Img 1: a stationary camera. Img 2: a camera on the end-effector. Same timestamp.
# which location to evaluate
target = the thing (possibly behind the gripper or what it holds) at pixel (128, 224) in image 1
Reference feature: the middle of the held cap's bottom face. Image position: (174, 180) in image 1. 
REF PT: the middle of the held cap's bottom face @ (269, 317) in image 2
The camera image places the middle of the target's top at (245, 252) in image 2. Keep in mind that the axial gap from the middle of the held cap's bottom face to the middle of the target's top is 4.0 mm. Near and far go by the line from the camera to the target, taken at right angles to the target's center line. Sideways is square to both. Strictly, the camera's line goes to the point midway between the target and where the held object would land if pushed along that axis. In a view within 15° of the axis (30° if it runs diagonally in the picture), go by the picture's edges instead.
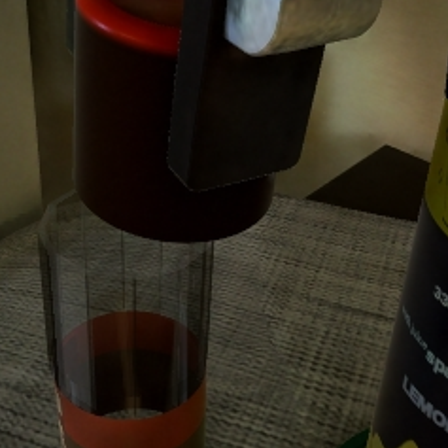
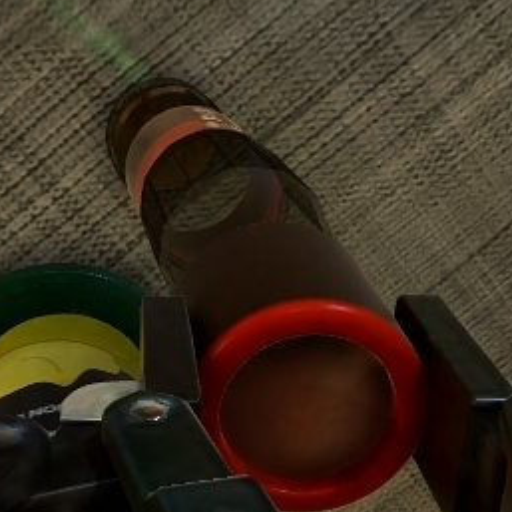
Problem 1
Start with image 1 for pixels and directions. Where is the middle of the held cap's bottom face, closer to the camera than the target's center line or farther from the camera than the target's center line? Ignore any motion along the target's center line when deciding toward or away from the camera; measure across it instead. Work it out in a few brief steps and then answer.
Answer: Image 1: leading end at (174, 180), target at (128, 224)
Image 2: leading end at (269, 317), target at (245, 252)
Let g be the gap along the axis, d the offset away from image 1's camera, and s the offset to the right in image 1
s ≈ 8.6 mm
In image 1 it looks 8.4 mm out along the axis: 0.82 g + 0.57 d - 0.02 s = 8.4
In image 2 it looks 12.9 mm out along the axis: 0.38 g + 0.8 d + 0.47 s = 12.9
Solving: g = 4.1 mm, d = 9.1 mm
Answer: Farther
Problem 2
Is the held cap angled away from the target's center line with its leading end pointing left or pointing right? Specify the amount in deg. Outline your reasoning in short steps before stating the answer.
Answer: Leading end at (174, 180)
10 mm back along its center line: (179, 136)
If it were straight, that would be at (175, 134)
The difference has a component of 4.2 px right
At about 5.37 px/mm, that's 4.2 / 5.37 = 0.8 mm
Its back end leans asin(0.8 / 10) = 5° that way, so its leading end points left
Answer: Left, 5 degrees
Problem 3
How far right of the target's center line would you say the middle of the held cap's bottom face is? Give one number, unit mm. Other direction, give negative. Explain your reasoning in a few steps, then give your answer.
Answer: Leading end at (174, 180), target at (128, 224)
Gap along the axis ≈ 4.0 mm
Pushed straight on, it lands at (173, 197)
Its miss has a component of 45.3 px right
Scale that way ≈ 5.24 px/mm
Offset = 45.3 / 5.24 = 8.6 mm
Answer: 8.6
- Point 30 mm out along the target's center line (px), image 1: (126, 76)
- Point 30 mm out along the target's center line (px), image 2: (283, 312)
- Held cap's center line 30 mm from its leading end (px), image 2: (295, 397)
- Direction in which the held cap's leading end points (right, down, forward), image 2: [0.01, -0.39, 0.92]
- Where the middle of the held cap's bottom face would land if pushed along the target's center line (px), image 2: (265, 310)
